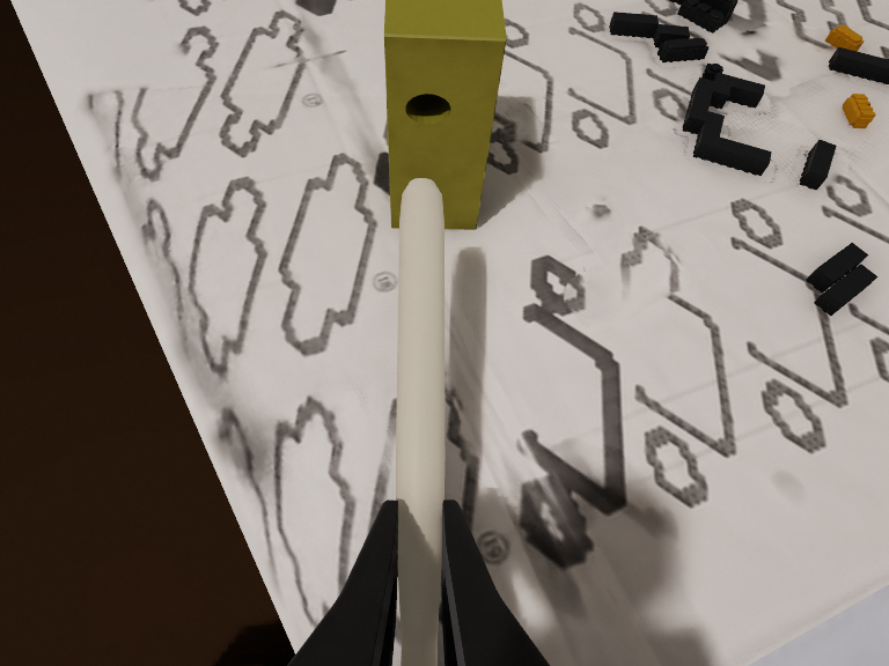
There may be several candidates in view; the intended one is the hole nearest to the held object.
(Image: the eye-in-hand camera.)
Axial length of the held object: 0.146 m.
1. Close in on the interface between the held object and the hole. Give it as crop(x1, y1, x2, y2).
crop(290, 40, 580, 330)
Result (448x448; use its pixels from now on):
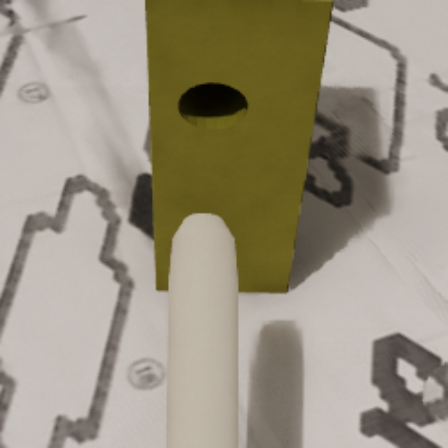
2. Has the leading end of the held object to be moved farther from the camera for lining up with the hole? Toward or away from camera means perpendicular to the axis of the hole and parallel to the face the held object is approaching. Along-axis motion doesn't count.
No
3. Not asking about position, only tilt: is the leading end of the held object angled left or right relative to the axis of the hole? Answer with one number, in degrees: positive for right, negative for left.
1
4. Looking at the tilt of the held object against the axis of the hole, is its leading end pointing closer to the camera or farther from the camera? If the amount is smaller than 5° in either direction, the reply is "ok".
Closer
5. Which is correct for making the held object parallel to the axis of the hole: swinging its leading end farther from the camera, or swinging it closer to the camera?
Farther
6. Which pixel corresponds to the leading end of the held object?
(203, 220)
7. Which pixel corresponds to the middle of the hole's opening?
(213, 106)
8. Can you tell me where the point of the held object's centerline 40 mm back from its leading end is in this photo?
(202, 431)
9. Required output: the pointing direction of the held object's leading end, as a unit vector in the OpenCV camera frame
[-0.01, -0.96, 0.28]
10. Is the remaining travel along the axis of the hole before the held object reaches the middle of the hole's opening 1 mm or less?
No
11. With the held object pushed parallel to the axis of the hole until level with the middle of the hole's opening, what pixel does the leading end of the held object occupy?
(203, 114)
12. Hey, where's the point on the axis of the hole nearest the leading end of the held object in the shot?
(214, 213)
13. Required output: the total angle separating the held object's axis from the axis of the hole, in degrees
13°
